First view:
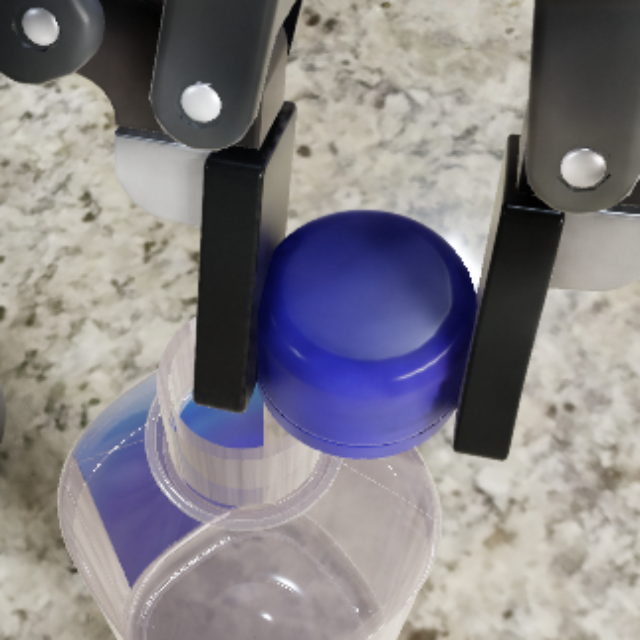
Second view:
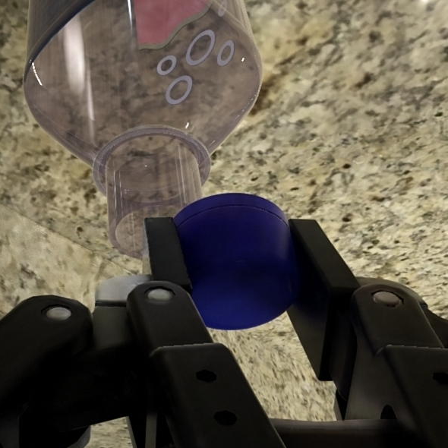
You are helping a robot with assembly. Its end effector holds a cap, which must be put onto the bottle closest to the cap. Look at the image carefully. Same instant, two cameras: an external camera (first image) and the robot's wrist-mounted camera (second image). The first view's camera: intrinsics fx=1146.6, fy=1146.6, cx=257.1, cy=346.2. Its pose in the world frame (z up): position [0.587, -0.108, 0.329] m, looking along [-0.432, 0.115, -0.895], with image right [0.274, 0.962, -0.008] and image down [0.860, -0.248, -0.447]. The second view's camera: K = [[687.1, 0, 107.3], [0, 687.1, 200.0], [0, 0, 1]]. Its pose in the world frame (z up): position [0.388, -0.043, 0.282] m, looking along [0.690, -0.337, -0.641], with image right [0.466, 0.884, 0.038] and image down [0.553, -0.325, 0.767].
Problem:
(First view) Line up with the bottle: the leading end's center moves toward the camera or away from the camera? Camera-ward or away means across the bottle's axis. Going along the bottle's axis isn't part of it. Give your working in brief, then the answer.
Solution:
The first view: leading end at [359, 365], bottle at [242, 379]
The second view: leading end at [226, 234], bottle at [158, 231]
Let g be the gap along the axis, d the offset away from the first view's camera, and s the offset to the right in the first view
s ≈ 16.7 mm
In the first view it looks 1.3 mm out along the axis: 0.42 g + 0.9 d - 0.11 s = 1.3
In the second view it looks 2.3 mm out along the axis: 0.8 g - 0.6 d - 0.01 s = 2.3
Solving: g = 4.2 mm, d = 1.5 mm
Answer: toward
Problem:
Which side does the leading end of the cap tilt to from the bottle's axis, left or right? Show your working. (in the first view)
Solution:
Leading end at [359, 365]
10 mm back along its center line: [362, 328]
If it were straight, that would be at [364, 333]
The difference has a component of 2.3 px left
At about 7.44 px/mm, that's 2.3 / 7.44 = 0.3 mm
Its rear end leans asin(0.3 / 10) = 2° that way, so its leading end points right
Answer: right
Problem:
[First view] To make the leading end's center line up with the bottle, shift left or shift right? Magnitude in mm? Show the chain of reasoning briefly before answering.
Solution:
Leading end at [359, 365], bottle at [242, 379]
Gap along the axis ≈ 4.2 mm
Pushed straight on, it lands at [357, 377]
Its miss has a component of 114.3 px right
Scale that way ≈ 6.86 px/mm
Offset = 114.3 / 6.86 = 16.7 mm
Answer: 16.7 mm left
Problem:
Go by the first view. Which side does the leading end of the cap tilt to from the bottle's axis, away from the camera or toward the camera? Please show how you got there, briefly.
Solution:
If it were straight, the cap would be seen about 26° from end-on
It's seen about 30° from end-on
Its rear end leans 30 - 26 = 4° away from the camera, so its leading end points toward the camera
Answer: toward
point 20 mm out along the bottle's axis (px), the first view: [239, 314]
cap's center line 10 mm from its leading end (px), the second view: [231, 266]
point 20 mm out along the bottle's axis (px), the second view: [165, 299]
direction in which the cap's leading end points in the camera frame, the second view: [0.00, -0.72, 0.69]
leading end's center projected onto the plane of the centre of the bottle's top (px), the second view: [224, 220]
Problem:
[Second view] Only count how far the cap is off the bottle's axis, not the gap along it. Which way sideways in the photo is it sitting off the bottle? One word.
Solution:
right
